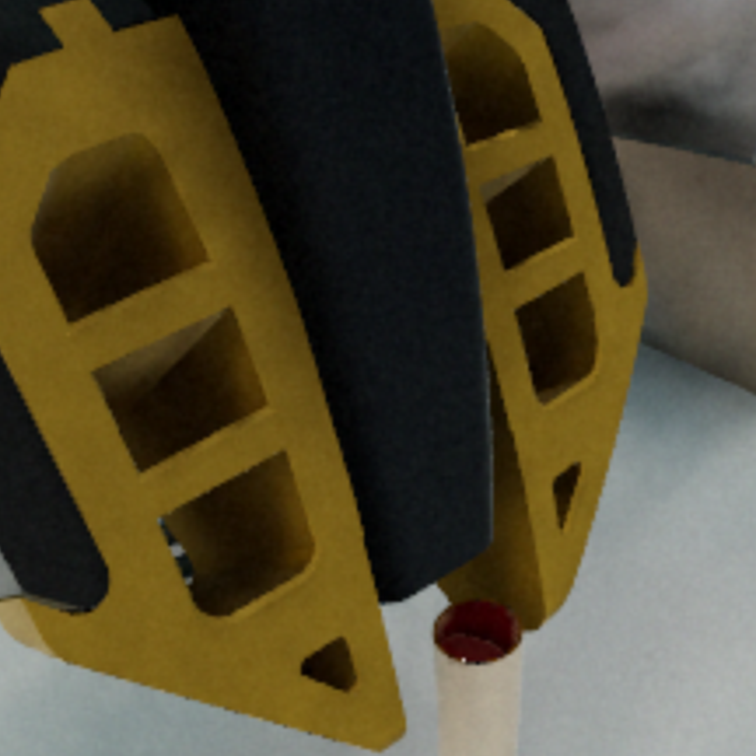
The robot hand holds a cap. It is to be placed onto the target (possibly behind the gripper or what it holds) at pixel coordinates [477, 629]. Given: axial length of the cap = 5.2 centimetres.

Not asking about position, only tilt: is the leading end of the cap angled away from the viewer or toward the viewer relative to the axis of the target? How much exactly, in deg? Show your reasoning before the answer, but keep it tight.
If it were straight, the cap would be seen about 53° from end-on
It's seen about 51° from end-on
Its upper end leans 53 - 51 = 2° toward the viewer, so its leading end points away from the viewer
Final answer: 2 degrees away

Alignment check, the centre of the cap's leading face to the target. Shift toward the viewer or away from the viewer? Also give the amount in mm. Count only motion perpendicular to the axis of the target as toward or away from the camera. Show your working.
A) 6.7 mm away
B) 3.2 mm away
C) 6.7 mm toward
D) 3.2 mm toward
Leading end at x=396, y=534, target at x=477, y=629
Gap along the axis ≈ 9.7 mm
Pushed straight on, it lands at x=405, y=612
Its miss has a component of 22.7 px away from the viewer
Scale that way ≈ 7.06 px/mm
Offset = 22.7 / 7.06 = 3.2 mm
Final answer: D

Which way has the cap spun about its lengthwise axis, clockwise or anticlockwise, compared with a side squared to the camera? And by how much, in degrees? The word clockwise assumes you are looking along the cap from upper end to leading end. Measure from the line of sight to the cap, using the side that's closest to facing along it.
36 degrees anticlockwise

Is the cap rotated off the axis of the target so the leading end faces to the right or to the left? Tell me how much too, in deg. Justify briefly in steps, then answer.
Leading end at x=396, y=534
30 mm back along its center line: x=348, y=220
If it were straight, that would be at x=338, y=219
The difference has a component of 10.2 px to the right
At about 13.15 px/mm, that's 10.2 / 13.15 = 0.8 mm
Its upper end leans asin(0.8 / 30) = 2° that way, so its leading end points to the left
Final answer: 2 degrees left
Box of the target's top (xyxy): [431, 597, 523, 664]
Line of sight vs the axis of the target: 46 degrees
